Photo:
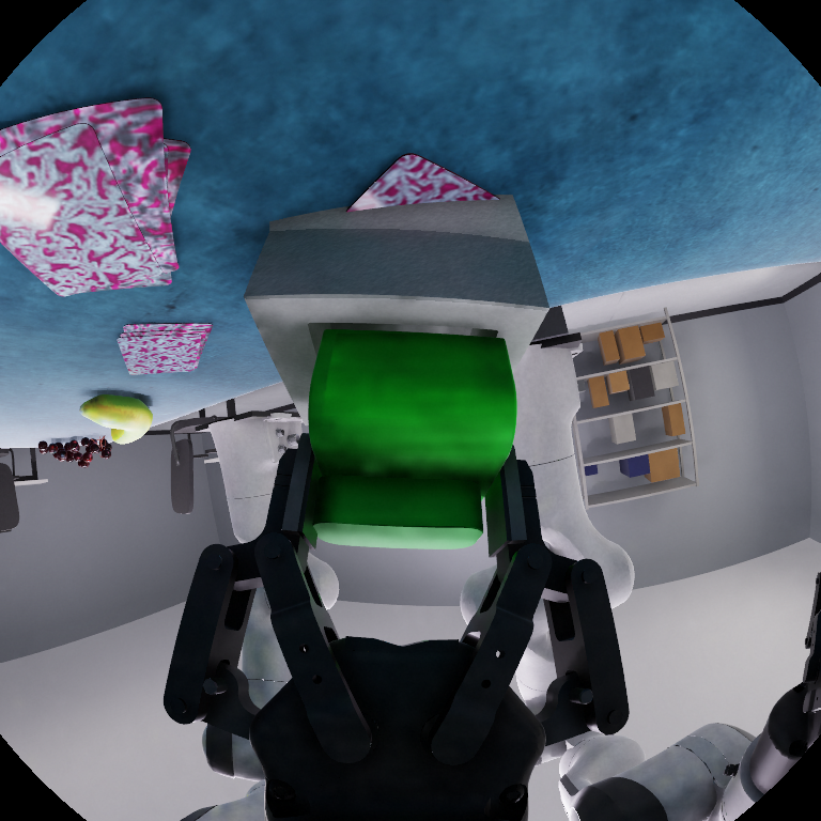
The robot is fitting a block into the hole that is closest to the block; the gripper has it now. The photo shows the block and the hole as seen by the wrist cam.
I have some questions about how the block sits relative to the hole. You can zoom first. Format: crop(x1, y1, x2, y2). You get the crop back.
crop(190, 120, 640, 570)
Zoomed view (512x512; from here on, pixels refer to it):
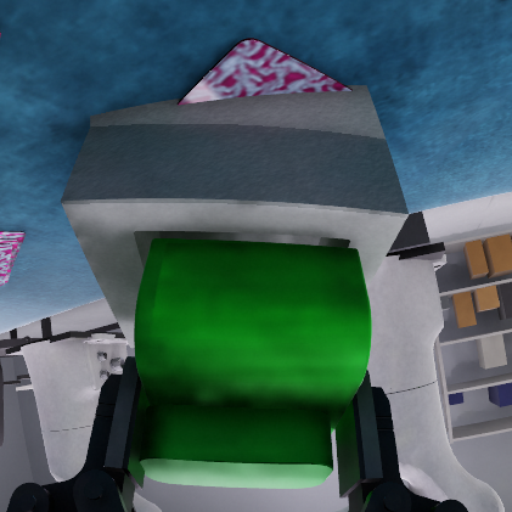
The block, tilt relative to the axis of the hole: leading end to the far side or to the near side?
far side
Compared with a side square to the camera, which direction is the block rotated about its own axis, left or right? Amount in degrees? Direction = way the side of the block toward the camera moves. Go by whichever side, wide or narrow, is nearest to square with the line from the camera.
2 deg right
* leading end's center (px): (250, 309)
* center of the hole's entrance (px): (238, 291)
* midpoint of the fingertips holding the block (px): (246, 380)
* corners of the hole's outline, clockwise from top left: (132, 230), (351, 239), (310, 333), (161, 328)
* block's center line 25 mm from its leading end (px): (249, 372)
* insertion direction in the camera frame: [0.01, -0.91, 0.42]
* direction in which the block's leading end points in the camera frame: [0.02, -0.81, 0.59]
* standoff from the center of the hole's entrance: 0.0074 m
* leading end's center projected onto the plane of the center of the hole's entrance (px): (250, 290)
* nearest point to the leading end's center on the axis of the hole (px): (238, 309)
